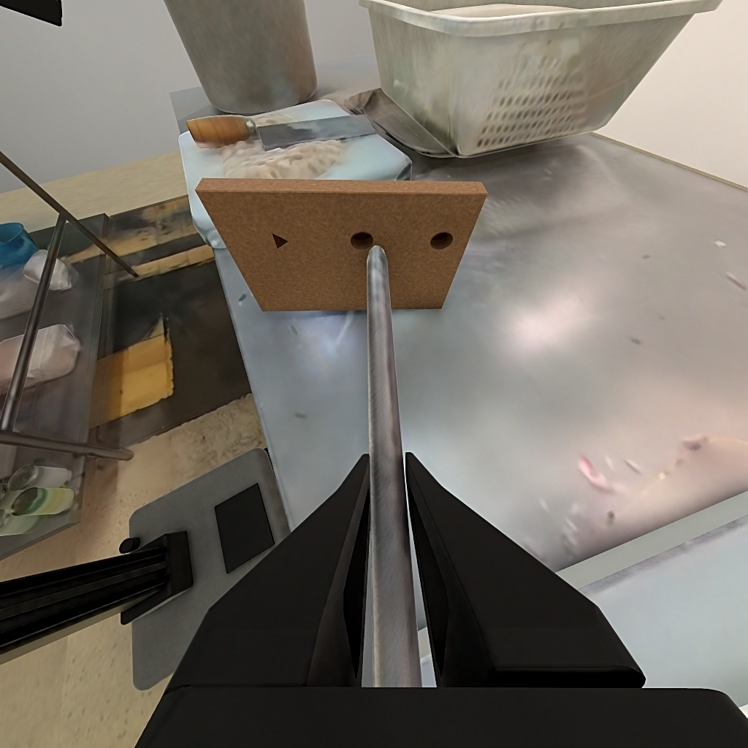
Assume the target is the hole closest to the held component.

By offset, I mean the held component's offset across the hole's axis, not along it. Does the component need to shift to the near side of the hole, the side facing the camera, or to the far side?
far
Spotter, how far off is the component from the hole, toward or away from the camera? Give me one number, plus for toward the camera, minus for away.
+4.9 mm
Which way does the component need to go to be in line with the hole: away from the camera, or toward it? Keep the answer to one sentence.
It needs to go away from the camera.
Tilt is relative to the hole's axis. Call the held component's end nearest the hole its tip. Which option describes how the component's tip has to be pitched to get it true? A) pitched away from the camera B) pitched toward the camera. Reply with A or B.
A
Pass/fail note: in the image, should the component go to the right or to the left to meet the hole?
To the left
